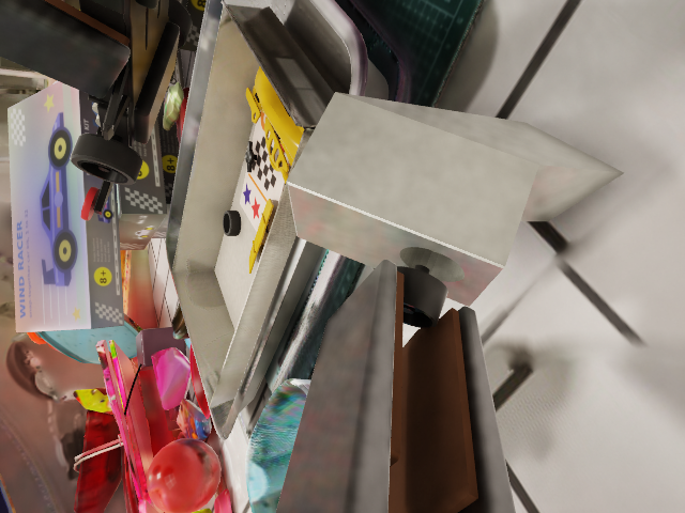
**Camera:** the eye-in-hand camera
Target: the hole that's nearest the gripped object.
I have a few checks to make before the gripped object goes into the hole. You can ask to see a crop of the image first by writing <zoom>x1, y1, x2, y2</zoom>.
<zoom>340, 200, 480, 340</zoom>
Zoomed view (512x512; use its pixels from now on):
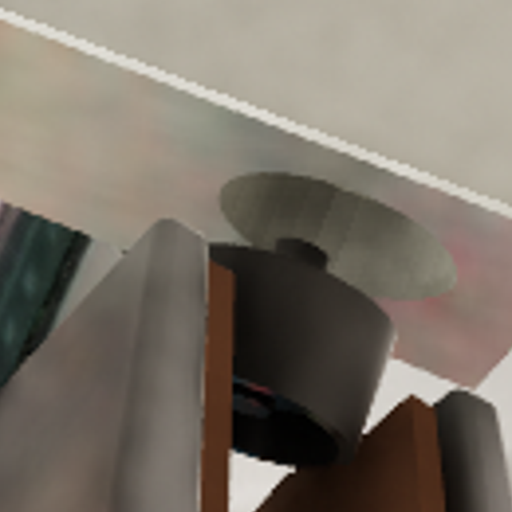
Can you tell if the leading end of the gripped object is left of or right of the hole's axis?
left
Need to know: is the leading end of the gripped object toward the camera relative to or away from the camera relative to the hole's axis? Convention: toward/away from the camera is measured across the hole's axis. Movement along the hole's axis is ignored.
toward
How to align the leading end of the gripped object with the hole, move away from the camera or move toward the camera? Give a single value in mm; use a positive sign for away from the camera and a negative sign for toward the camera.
2.0
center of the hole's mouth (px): (335, 238)
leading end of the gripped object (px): (302, 251)
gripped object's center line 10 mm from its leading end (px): (254, 378)
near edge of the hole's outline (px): (355, 190)
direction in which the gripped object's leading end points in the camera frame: [0.38, -0.85, 0.35]
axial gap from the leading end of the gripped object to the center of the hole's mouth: 2.7 mm
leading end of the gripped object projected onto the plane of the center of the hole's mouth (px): (315, 219)
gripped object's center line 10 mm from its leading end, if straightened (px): (251, 377)
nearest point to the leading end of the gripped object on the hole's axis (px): (322, 270)
